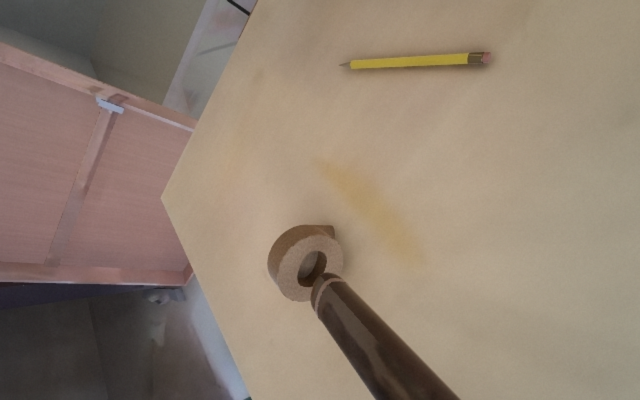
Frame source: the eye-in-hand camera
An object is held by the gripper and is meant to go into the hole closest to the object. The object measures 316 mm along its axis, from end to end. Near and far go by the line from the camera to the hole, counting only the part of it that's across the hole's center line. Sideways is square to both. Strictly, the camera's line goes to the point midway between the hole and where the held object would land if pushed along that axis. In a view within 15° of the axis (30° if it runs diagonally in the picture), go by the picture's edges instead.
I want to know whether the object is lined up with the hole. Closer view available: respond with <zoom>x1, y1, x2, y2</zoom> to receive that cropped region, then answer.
<zoom>250, 170, 480, 400</zoom>
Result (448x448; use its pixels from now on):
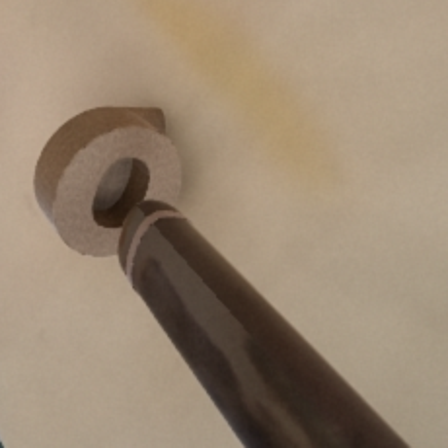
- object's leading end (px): (144, 233)
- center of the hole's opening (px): (121, 193)
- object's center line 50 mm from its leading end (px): (205, 306)
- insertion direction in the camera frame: [-0.48, -0.28, 0.83]
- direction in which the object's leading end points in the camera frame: [-0.37, -0.19, 0.91]
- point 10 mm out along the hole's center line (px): (132, 204)
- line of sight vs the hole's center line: 41 degrees
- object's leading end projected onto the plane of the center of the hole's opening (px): (113, 200)
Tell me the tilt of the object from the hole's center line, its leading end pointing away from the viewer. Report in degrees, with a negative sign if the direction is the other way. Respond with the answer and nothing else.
9
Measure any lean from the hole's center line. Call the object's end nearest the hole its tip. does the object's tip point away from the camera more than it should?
yes
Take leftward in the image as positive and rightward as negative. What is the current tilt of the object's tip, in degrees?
-2°
